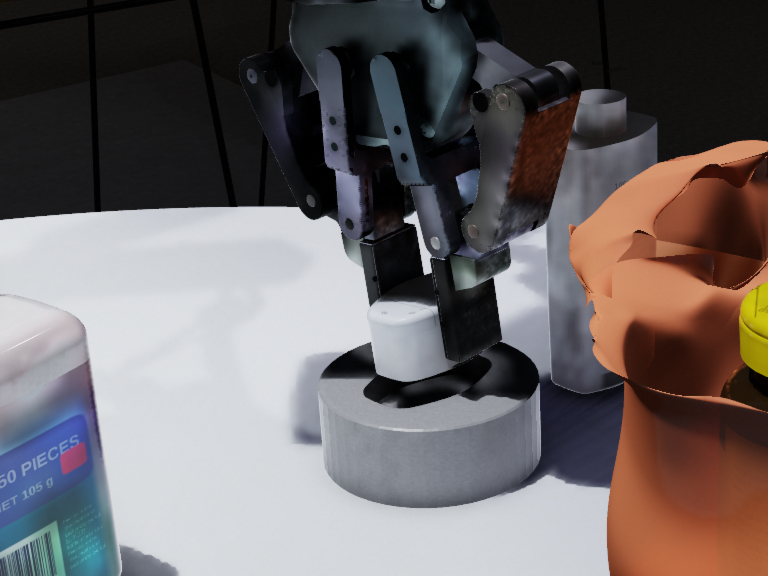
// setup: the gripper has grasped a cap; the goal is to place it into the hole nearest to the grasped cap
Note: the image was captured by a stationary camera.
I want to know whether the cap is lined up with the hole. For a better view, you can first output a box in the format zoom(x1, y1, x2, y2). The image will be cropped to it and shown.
zoom(330, 230, 570, 470)
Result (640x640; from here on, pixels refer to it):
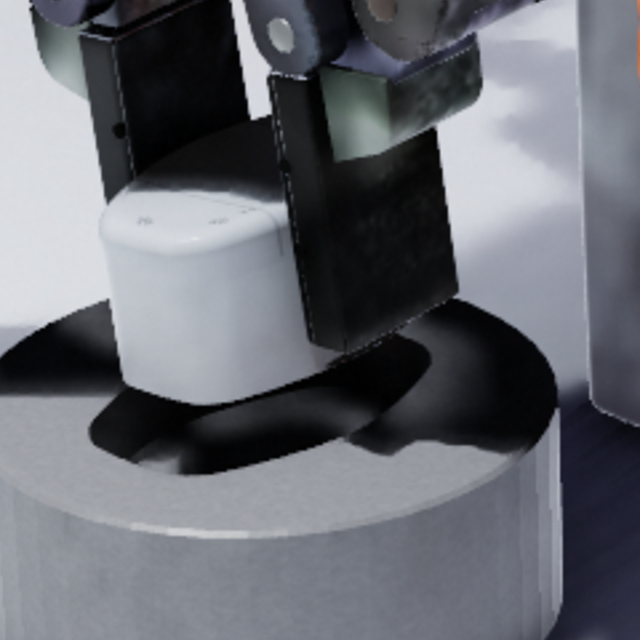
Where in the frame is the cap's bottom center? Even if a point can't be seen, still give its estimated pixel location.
(284, 326)
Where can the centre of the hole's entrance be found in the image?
(261, 394)
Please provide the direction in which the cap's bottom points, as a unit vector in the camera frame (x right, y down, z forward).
[0.15, 0.92, 0.37]
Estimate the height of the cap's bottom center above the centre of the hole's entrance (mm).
9.3 mm
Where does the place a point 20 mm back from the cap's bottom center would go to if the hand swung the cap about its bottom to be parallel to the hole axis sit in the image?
(277, 184)
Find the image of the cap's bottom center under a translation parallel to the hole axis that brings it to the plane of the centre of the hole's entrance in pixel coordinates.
(288, 390)
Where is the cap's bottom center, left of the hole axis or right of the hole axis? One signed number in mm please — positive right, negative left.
3.5
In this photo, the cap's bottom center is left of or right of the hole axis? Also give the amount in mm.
right, 3.5 mm
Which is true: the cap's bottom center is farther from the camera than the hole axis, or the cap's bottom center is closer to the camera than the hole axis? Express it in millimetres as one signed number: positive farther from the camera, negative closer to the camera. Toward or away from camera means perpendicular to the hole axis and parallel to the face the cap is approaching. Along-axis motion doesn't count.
0.7
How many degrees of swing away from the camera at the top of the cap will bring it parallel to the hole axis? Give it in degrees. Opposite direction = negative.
-1.6
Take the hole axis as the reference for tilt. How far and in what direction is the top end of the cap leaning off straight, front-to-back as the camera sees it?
1.6° away from the camera
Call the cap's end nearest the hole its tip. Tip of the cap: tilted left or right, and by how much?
Right by 5.2°
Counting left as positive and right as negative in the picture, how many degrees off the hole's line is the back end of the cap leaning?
5.2°
